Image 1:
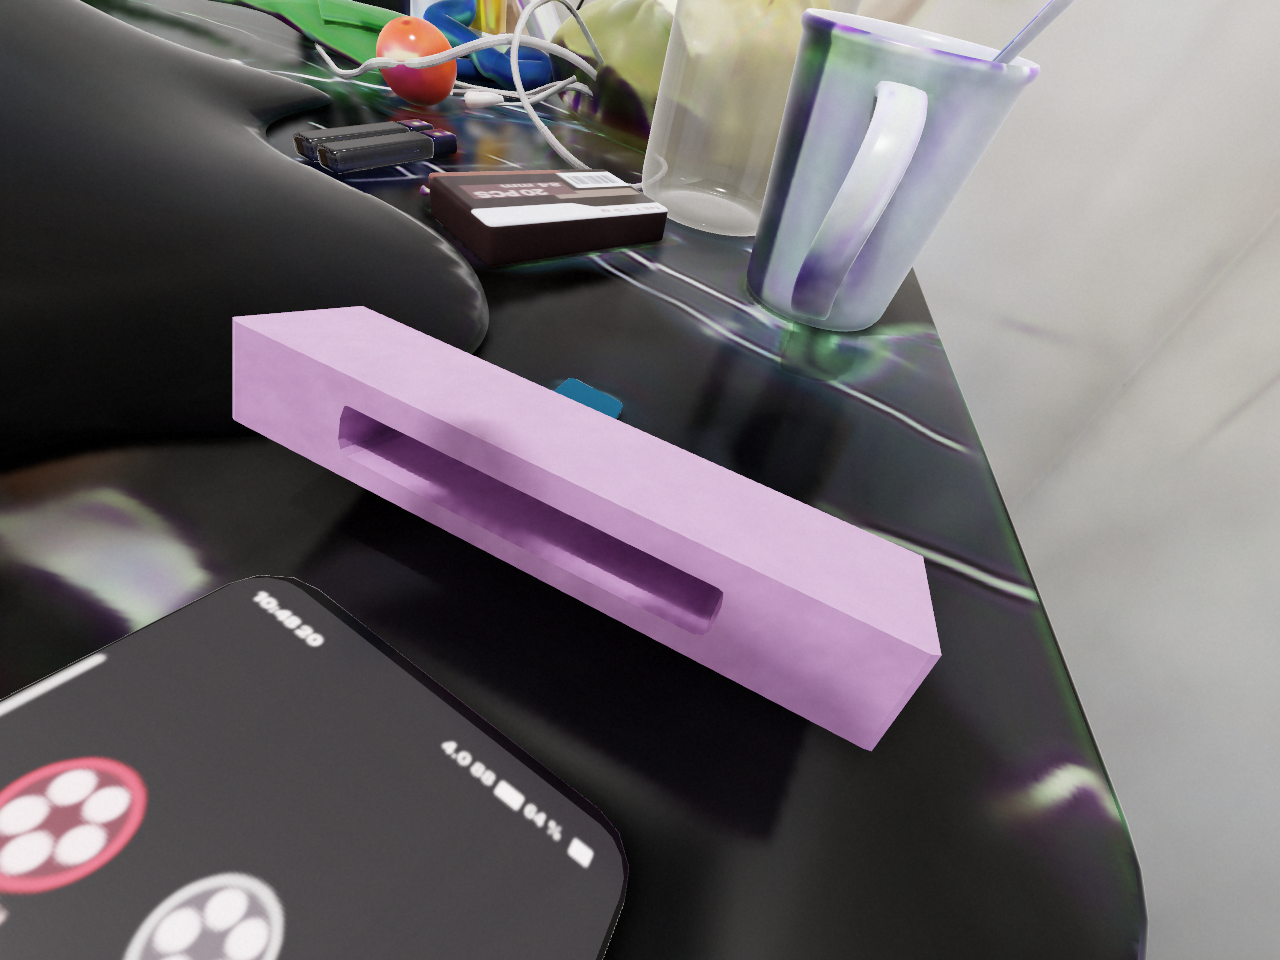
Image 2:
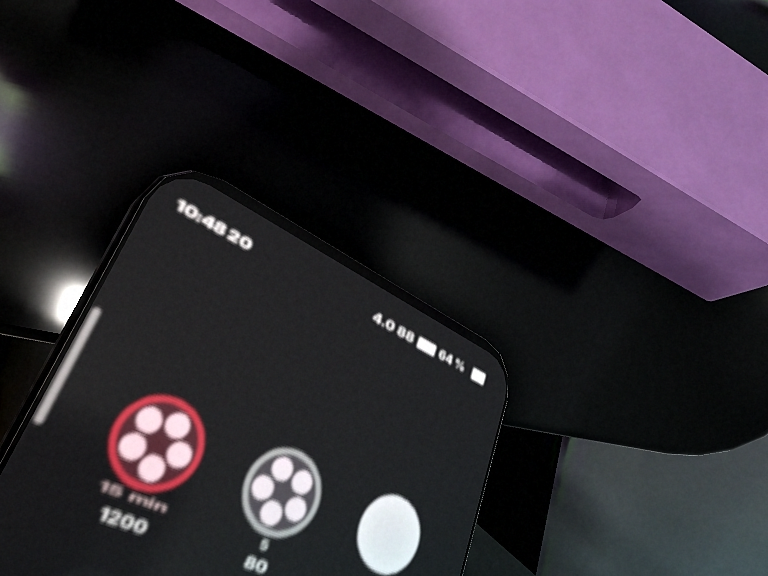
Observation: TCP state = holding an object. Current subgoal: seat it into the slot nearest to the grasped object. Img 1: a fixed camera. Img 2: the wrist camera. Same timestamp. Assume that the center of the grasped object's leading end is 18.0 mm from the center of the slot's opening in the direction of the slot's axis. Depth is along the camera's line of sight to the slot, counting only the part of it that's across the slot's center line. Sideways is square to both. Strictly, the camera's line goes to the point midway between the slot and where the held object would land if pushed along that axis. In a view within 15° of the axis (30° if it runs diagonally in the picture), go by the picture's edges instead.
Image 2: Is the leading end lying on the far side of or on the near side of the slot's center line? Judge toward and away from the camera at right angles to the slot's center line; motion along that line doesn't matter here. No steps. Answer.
Far side
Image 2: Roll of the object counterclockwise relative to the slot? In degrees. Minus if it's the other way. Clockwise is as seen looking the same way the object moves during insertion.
-11.7
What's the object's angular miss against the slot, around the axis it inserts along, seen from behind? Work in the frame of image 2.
11.7 degrees clockwise
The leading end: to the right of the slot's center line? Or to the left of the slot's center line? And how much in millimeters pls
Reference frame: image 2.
0 mm
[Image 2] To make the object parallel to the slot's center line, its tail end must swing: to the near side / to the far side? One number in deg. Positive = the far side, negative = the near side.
-0.2
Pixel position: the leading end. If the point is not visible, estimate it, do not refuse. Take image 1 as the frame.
[450, 706]
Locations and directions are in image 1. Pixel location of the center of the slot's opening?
[514, 516]
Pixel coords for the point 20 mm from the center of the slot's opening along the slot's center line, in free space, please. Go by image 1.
[436, 572]
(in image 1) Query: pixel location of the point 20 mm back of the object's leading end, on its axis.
[351, 813]
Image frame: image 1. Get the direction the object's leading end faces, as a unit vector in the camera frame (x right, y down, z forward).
[0.34, -0.33, 0.88]
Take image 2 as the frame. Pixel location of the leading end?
[358, 268]
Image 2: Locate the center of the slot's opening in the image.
[425, 96]
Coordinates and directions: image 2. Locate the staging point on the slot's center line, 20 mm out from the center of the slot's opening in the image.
[382, 210]
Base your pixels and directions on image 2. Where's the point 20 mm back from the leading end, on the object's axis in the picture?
[318, 376]
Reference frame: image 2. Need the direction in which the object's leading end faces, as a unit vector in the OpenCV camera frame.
[0.31, -0.87, 0.38]
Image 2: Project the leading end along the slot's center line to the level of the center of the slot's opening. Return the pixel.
[391, 183]
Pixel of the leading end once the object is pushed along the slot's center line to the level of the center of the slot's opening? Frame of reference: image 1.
[512, 641]
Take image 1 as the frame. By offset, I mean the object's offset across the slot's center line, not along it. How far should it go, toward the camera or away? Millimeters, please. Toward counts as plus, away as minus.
+20 mm
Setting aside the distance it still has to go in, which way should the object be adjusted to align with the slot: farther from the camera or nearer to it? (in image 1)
Nearer
